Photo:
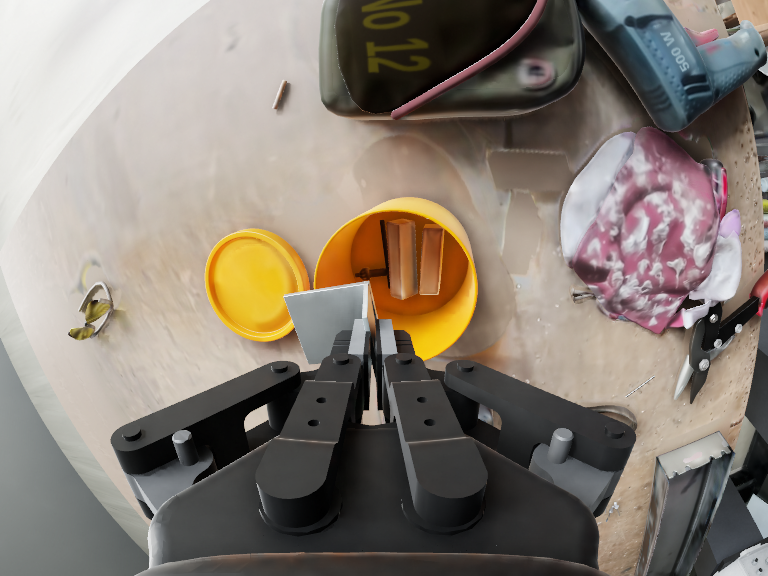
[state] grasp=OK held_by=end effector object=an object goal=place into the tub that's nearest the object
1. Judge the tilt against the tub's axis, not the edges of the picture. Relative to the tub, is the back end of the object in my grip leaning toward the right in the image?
Yes
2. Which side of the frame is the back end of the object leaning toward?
Right
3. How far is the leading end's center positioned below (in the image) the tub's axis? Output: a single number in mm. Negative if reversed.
-12
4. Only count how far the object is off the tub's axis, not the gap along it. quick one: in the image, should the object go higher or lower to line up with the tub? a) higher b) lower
b
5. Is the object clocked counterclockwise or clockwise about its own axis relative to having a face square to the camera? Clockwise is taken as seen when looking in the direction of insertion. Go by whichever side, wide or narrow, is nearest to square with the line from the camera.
Counterclockwise
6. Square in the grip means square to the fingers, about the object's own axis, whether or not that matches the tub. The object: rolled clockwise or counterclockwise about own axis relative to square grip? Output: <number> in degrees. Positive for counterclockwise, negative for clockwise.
12
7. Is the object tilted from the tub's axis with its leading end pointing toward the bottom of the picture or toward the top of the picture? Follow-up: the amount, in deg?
3 deg up
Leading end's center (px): [336, 325]
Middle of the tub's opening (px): [393, 292]
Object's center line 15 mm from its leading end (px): [332, 341]
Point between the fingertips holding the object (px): [373, 347]
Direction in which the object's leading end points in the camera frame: [-0.01, -0.39, 0.92]
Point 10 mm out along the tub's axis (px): [390, 297]
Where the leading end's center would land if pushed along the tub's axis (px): [374, 274]
